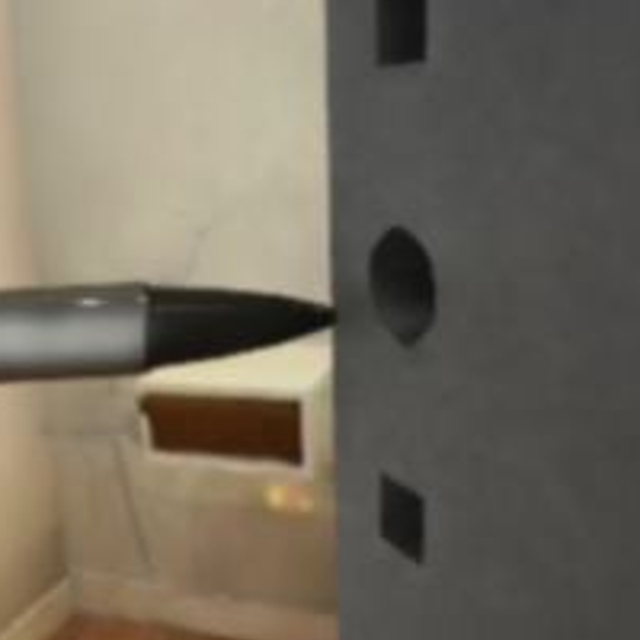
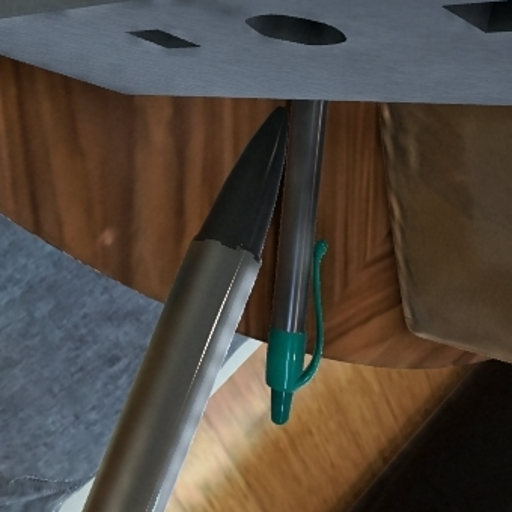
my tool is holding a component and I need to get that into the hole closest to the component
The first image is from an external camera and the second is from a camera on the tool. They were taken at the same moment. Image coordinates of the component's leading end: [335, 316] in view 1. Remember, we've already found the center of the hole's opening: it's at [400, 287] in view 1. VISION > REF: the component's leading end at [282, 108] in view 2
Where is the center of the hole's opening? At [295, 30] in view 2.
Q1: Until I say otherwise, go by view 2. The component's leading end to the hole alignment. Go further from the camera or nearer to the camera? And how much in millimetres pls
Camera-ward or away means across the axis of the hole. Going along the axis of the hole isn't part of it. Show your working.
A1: View 2: leading end at [282, 108], hole at [295, 30]
View 1: leading end at [335, 316], hole at [400, 287]
Let g be the gap along the axis, d the offset away from view 2's camera, and s the offset to the right in view 2
s ≈ 0.5 mm
In view 2 it looks 9.0 mm out along the axis: 0.97 g + 0.24 d = 9.0
In view 1 it looks 1.8 mm across the axis (down is positive): 0.88 d - 0.48 s = 1.8
Solving: g = 8.7 mm, d = 2.3 mm
=> Nearer, 2.3 mm
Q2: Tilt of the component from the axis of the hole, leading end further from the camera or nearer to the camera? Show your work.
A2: If it were straight, the component would be seen about 81° from end-on
It's seen about 69° from end-on
Its tail end leans 81 - 69 = 12° nearer to the camera, so its leading end points further from the camera
=> Further
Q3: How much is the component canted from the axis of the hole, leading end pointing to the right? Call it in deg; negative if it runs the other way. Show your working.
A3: Leading end at [282, 108]
50 mm back along its center line: [128, 501]
If it were straight, that would be at [196, 498]
The difference has a component of 61.7 px to the left
At about 8.25 px/mm, that's 61.7 / 8.25 = 7.5 mm
Its tail end leans asin(7.5 / 50) = 9° that way, so its leading end points to the right
=> 9
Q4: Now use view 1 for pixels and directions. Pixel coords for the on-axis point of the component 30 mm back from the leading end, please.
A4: [30, 332]
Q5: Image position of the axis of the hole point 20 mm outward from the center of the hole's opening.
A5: [220, 316]
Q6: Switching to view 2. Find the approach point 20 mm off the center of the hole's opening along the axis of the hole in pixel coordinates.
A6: [258, 198]
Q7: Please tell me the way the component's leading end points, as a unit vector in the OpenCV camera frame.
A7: [0.37, -0.92, 0.10]
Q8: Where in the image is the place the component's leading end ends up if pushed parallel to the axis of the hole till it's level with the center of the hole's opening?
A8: [298, 36]
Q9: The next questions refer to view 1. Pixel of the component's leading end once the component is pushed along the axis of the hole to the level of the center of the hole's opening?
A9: [412, 303]
